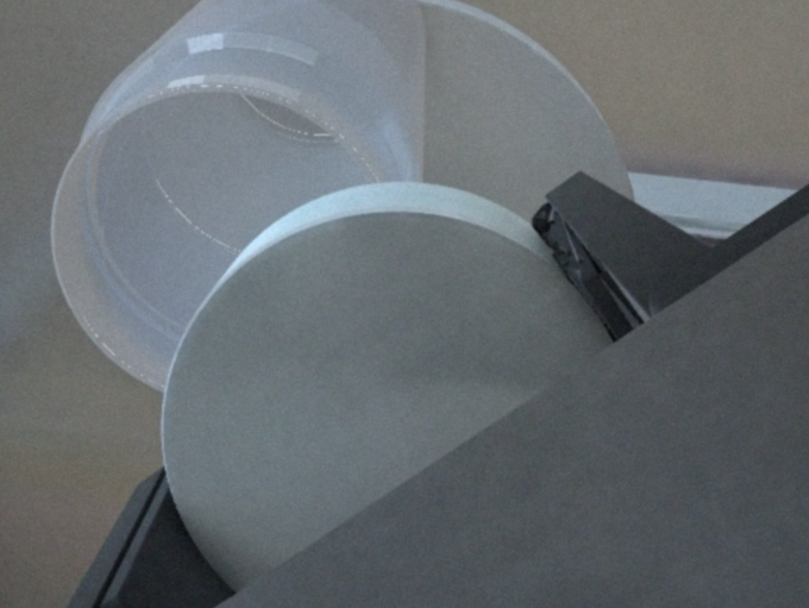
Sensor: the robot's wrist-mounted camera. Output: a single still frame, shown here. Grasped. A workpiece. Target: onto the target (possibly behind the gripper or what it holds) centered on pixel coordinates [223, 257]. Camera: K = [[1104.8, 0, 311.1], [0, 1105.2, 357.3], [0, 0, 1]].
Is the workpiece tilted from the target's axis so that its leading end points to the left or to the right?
right

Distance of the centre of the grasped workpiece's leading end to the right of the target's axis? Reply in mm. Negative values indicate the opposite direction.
34.6

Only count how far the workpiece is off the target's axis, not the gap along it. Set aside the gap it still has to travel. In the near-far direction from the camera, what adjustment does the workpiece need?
Move it nearer the camera.

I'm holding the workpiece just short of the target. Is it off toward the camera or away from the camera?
It's off away from the camera.

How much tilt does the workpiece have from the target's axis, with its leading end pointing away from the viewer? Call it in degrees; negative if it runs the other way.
13

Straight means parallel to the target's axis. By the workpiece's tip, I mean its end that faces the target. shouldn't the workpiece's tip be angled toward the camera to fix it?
yes

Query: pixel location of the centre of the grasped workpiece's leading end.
[398, 390]

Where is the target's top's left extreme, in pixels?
[49, 220]

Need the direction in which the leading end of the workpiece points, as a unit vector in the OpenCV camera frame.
[0.08, -0.27, 0.96]

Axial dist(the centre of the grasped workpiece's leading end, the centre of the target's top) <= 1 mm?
no

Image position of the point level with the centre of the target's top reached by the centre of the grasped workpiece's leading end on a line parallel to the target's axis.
[402, 323]
